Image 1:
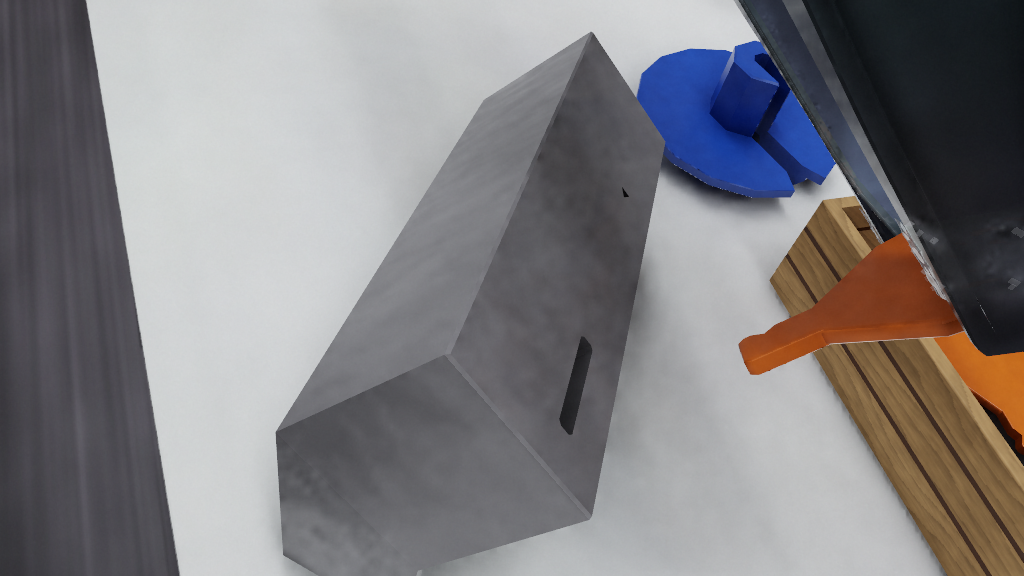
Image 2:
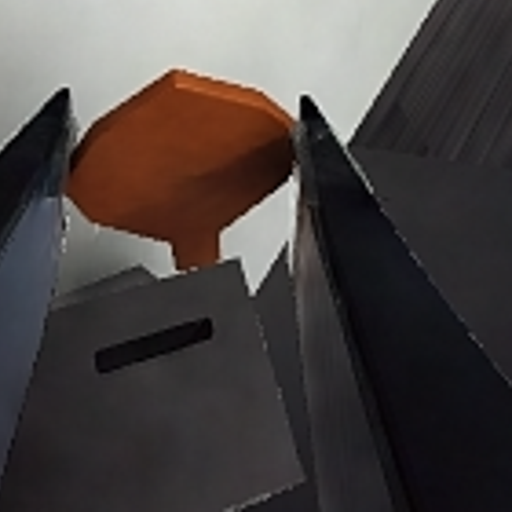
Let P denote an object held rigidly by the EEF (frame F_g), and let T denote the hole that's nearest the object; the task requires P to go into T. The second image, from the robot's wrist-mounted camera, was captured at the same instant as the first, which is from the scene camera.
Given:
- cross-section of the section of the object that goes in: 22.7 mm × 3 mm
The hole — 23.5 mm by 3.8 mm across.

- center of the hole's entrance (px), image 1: (576, 382)
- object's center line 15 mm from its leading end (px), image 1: (835, 319)
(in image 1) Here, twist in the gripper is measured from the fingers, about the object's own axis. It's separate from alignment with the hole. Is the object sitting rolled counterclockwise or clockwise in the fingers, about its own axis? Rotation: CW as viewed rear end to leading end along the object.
counterclockwise
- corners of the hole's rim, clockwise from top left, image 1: (581, 333), (593, 348), (571, 437), (558, 422)
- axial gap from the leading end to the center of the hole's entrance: 29.1 mm
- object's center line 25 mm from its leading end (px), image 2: (189, 196)
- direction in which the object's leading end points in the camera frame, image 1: [-0.87, 0.43, 0.25]
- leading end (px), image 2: (197, 259)
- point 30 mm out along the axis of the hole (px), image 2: (188, 296)
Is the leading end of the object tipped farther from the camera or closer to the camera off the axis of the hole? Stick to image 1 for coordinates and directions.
closer
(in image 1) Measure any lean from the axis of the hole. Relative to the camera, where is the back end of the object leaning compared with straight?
Away from the camera
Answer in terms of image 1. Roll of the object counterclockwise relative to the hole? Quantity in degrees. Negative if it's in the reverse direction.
-7
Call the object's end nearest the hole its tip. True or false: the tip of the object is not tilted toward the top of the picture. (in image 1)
True
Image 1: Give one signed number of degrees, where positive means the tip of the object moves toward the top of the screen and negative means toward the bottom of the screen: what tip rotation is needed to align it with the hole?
3
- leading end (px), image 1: (743, 359)
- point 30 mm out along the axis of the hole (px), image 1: (733, 321)
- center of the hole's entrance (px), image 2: (155, 344)
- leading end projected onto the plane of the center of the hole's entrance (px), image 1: (590, 416)
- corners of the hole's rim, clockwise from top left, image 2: (93, 351), (209, 315), (215, 337), (97, 375)
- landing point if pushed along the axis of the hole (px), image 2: (165, 309)
